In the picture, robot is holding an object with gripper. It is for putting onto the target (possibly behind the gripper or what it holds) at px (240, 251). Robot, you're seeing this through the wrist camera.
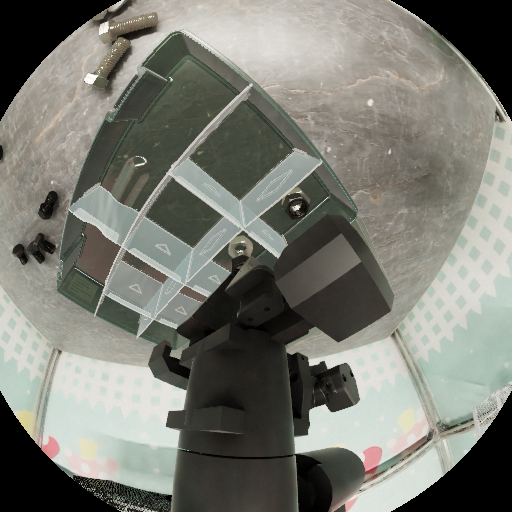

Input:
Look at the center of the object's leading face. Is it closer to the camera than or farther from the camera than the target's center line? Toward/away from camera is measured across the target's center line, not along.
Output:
Farther
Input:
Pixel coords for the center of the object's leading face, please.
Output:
(241, 263)
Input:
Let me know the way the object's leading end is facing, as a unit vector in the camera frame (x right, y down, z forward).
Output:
[-0.14, -0.66, 0.74]
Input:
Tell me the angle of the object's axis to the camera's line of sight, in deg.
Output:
44
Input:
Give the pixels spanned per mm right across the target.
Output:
1.0
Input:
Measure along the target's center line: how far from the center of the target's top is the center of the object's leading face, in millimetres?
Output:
15.7 mm
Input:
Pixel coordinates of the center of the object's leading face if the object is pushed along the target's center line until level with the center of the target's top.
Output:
(240, 253)
